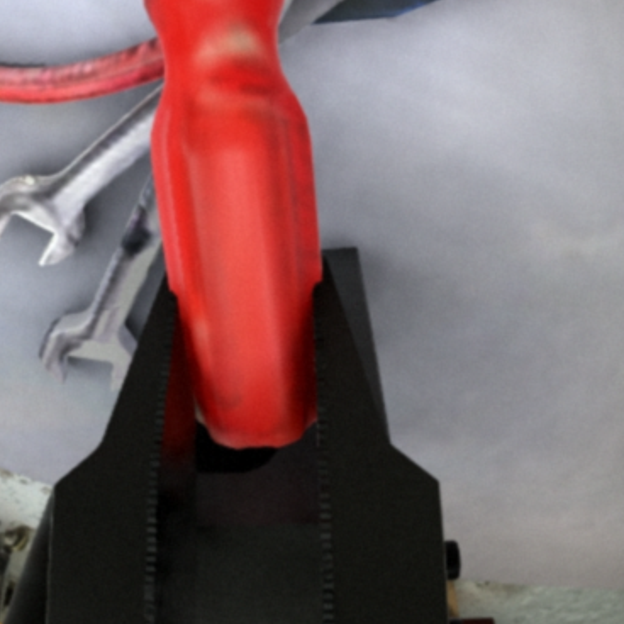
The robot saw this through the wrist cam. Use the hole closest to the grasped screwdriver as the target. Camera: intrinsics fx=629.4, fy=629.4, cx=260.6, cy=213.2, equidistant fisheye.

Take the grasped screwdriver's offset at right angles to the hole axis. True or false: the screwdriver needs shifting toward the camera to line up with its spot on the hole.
False

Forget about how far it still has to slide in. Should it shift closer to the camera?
No

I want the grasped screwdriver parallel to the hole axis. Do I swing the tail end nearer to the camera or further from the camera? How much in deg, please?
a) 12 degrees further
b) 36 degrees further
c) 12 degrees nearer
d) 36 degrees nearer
c

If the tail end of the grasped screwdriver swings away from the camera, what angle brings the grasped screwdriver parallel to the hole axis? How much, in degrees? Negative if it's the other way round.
-12

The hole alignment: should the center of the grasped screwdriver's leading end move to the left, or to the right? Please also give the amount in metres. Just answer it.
0.0053 m left

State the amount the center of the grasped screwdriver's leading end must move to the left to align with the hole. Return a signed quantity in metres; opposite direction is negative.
0.0053

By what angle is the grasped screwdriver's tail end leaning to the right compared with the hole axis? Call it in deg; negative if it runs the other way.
3

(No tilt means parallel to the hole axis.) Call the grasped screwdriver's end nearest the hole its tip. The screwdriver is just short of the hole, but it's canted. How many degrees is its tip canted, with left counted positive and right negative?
+3°
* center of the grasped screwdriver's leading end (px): (262, 426)
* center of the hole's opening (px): (229, 428)
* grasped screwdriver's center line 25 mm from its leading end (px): (244, 270)
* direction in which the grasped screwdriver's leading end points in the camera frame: [0.10, 0.97, 0.22]
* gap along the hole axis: 0.0119 m
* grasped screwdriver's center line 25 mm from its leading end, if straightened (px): (240, 288)
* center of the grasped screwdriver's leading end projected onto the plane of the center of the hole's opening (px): (270, 476)
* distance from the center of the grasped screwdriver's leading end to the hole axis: 0.0140 m
